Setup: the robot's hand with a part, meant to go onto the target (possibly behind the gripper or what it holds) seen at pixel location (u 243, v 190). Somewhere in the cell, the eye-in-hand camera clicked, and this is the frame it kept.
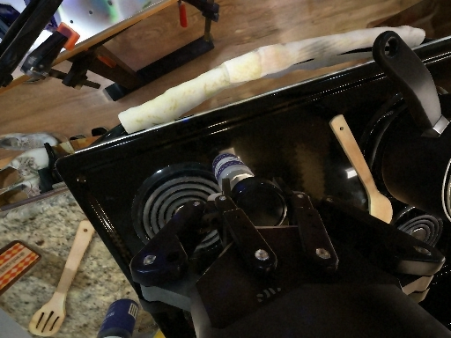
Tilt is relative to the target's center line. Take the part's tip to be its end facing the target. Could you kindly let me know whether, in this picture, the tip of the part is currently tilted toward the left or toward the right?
The tip is tilted toward the right.
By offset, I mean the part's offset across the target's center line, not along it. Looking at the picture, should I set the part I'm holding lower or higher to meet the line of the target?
lower
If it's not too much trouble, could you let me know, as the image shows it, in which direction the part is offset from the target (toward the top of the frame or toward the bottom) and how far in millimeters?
Toward the top of the frame, 5.6 mm
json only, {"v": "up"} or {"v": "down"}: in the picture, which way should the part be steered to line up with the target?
{"v": "down"}
